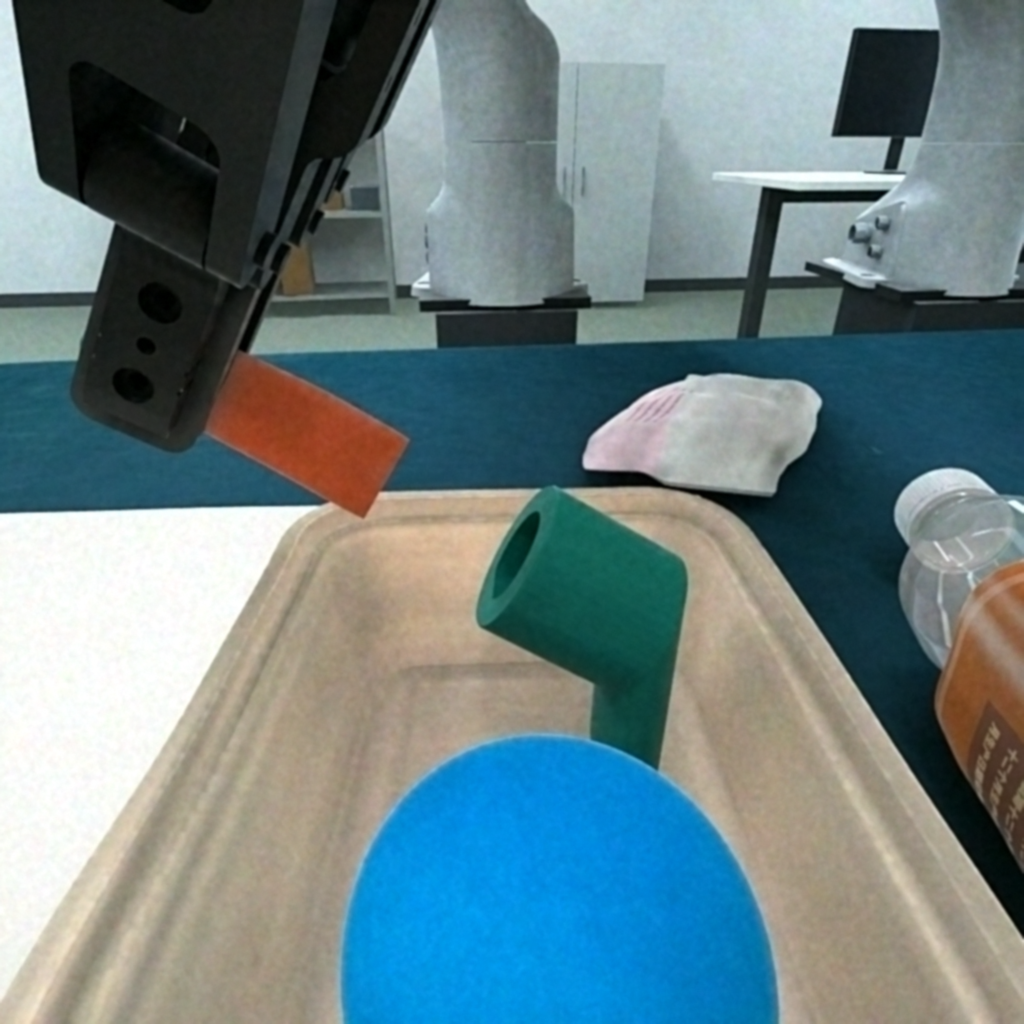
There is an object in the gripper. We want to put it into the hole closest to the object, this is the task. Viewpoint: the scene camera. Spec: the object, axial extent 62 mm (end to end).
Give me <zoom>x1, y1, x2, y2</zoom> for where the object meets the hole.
<zoom>140, 270, 600, 730</zoom>
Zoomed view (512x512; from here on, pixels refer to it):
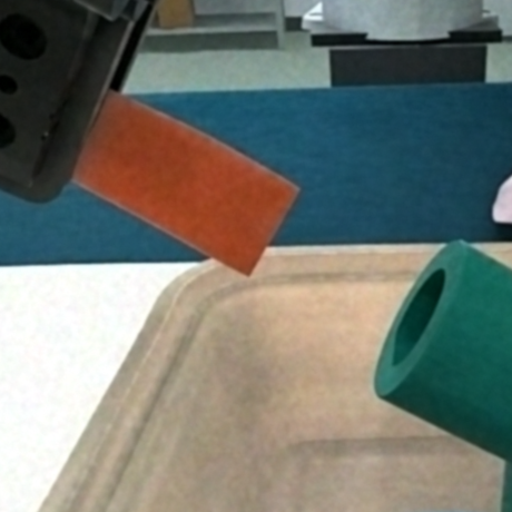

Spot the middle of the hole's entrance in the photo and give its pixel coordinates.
(416, 316)

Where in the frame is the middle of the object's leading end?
(276, 233)

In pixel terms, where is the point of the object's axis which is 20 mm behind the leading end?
(177, 181)

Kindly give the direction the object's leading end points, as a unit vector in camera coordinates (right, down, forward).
[0.87, 0.47, 0.16]

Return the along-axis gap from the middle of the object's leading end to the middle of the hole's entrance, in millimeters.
31.0

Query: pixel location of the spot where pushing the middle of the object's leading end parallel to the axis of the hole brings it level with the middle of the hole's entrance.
(418, 309)

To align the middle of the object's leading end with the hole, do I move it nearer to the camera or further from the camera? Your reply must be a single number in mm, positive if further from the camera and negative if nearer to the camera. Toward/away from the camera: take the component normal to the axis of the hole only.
-1.0

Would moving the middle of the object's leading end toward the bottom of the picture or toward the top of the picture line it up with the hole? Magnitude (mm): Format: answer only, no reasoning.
1.4 mm down

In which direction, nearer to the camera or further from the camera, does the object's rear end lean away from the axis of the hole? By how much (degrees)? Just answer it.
3 degrees further
